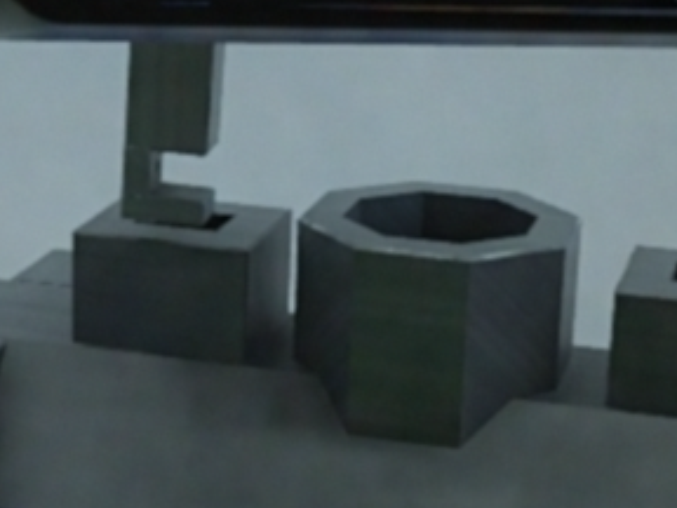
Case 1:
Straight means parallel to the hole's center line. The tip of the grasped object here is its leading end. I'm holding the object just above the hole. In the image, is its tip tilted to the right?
No
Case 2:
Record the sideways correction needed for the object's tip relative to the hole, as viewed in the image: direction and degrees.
Right, 3°
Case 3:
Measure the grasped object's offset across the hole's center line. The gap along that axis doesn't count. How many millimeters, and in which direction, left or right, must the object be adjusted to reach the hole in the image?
2 mm, right
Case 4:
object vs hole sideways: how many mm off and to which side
2 mm, left
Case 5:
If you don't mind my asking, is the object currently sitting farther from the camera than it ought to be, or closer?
closer
